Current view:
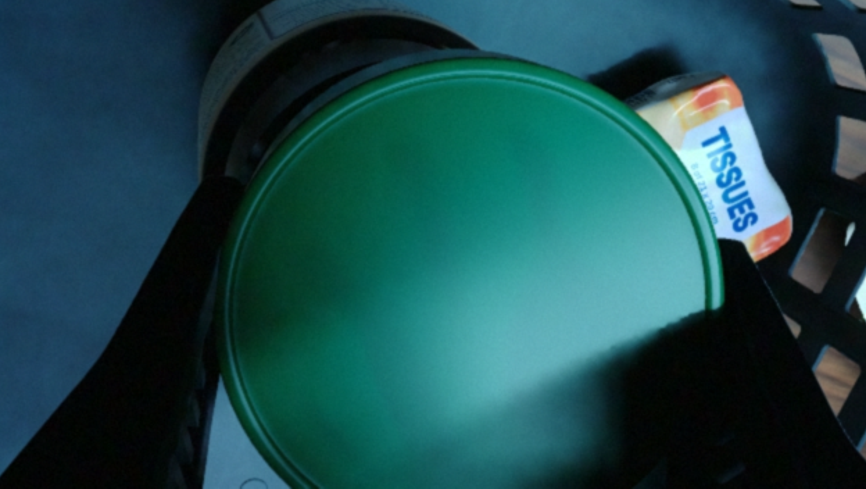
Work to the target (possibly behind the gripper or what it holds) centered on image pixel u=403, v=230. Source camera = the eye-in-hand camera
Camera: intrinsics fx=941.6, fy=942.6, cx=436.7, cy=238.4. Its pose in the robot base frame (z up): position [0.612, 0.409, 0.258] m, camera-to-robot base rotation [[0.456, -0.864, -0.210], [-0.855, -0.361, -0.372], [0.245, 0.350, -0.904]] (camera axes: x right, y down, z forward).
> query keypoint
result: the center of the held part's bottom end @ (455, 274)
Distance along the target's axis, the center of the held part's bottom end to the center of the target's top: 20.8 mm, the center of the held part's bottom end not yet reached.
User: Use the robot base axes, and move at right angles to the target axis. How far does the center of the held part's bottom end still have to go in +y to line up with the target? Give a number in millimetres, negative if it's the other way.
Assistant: 3.2
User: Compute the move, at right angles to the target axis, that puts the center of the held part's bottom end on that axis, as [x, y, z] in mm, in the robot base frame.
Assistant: [-1.8, 3.2, 0.0]
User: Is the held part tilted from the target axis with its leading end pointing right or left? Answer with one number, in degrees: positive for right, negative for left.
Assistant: 9
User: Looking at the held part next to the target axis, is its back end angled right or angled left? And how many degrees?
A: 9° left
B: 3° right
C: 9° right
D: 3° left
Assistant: A
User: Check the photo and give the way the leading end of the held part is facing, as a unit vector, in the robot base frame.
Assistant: [-0.06, -0.21, -0.98]
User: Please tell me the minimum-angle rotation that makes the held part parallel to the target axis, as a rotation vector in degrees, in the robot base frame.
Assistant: [12, -3, 0]
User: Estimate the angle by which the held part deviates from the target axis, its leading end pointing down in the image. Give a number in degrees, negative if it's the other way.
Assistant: 8
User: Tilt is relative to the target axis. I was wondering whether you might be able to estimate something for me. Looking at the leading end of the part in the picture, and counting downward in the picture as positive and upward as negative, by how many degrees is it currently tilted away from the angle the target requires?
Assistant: +8°
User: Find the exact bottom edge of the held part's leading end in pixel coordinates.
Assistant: (457, 478)
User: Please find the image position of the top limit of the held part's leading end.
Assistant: (453, 48)
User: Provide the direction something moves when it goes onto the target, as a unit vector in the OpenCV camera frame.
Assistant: [-0.25, -0.35, 0.90]
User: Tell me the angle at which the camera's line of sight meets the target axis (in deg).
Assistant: 24
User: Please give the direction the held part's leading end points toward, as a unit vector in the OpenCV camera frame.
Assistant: [-0.09, -0.22, 0.97]
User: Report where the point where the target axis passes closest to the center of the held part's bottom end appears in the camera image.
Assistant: (432, 277)
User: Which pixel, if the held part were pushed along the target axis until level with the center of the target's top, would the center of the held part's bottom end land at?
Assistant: (424, 228)
